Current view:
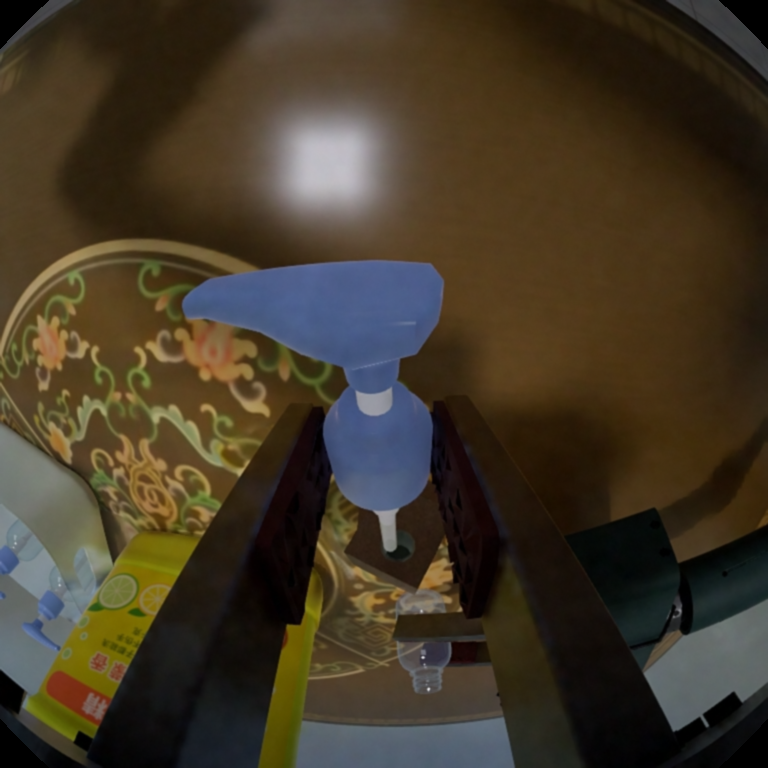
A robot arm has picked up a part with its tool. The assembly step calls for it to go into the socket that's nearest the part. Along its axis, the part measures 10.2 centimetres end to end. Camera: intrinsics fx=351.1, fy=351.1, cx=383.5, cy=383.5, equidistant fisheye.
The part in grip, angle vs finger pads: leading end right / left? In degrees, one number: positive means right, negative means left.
1
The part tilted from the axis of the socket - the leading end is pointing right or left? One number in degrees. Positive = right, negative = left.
0
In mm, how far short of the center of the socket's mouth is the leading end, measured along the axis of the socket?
Hard to tell from nearly end-on: probably 0 to 7 mm. A side view would settle it.
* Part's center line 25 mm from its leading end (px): (387, 521)
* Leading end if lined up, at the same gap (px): (397, 545)
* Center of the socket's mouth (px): (397, 545)
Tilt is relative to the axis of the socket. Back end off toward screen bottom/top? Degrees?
Toward screen top, 5°
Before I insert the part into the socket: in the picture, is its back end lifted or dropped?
Lifted
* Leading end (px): (390, 545)
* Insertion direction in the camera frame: [0.05, 0.62, 0.78]
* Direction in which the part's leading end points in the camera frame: [0.05, 0.68, 0.73]
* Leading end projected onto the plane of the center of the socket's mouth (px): (390, 545)
